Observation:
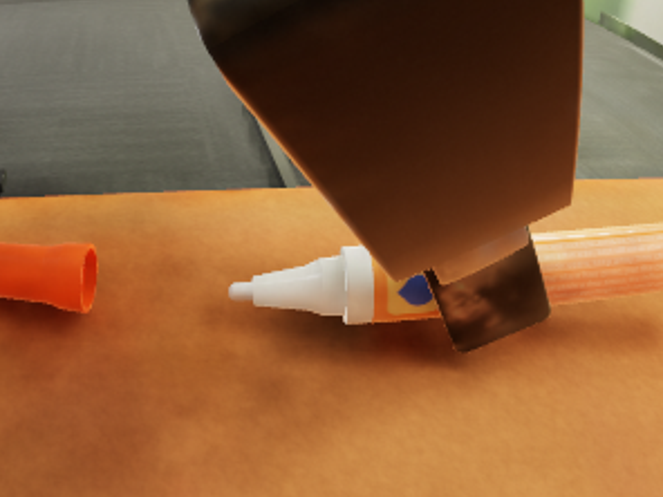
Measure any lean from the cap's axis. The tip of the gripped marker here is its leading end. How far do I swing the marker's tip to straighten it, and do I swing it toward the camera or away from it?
3.7°, toward the camera
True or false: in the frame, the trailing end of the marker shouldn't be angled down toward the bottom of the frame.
False
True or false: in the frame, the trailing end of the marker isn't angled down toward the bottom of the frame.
True
